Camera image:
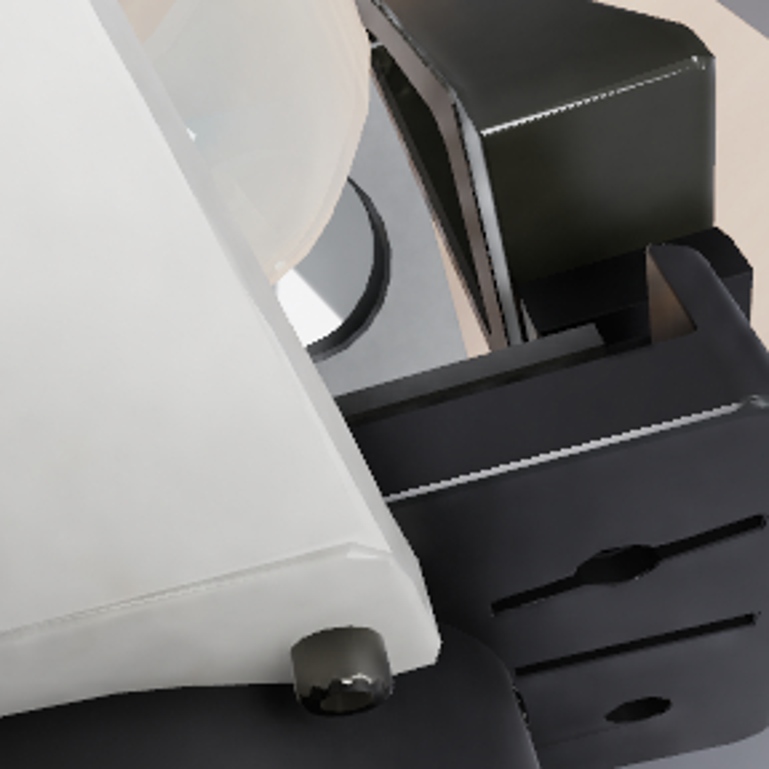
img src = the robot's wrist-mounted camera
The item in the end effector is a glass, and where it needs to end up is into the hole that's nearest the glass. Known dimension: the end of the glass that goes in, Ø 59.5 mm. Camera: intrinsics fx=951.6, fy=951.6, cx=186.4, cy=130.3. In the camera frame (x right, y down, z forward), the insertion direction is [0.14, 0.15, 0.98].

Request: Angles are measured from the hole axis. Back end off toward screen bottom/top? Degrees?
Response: Toward screen top, 9°

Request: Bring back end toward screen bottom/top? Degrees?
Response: Toward screen bottom, 9°

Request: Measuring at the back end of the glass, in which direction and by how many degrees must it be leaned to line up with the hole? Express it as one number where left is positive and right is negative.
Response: -6°

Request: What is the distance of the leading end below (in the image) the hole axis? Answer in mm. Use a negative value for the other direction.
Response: -3
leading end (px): [269, 247]
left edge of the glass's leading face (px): [169, 249]
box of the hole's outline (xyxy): [180, 155, 391, 367]
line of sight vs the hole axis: 2°

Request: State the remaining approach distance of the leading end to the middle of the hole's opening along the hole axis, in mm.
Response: Can't tell exactly from nearly end-on: probably 0 to 20 mm. A look from the side would help.
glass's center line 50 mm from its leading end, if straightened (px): [258, 240]
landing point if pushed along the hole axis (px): [270, 247]
